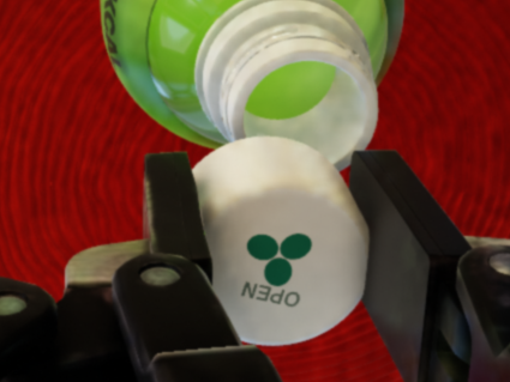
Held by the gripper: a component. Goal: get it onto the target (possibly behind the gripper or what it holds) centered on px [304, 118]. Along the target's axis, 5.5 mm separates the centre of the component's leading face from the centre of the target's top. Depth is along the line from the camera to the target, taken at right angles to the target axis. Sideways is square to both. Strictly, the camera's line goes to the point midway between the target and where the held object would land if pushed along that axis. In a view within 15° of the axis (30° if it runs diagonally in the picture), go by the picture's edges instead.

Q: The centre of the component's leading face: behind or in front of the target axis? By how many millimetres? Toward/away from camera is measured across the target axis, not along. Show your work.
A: Leading end at [260, 214], target at [304, 118]
Gap along the axis ≈ 5.5 mm
Pushed straight on, it lands at [254, 198]
Its miss has a component of 57.7 px away from the viewer
Scale that way ≈ 5.16 px/mm
Offset = 57.7 / 5.16 = 11.2 mm
Final answer: Behind, 11.2 mm
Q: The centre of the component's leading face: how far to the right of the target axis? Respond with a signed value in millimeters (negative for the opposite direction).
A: -13.0
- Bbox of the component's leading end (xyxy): [171, 133, 349, 291]
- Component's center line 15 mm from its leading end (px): [276, 259]
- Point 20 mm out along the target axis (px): [332, 173]
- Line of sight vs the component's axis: 29 degrees
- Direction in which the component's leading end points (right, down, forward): [0.01, -0.33, 0.95]
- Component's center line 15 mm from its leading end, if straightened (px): [276, 262]
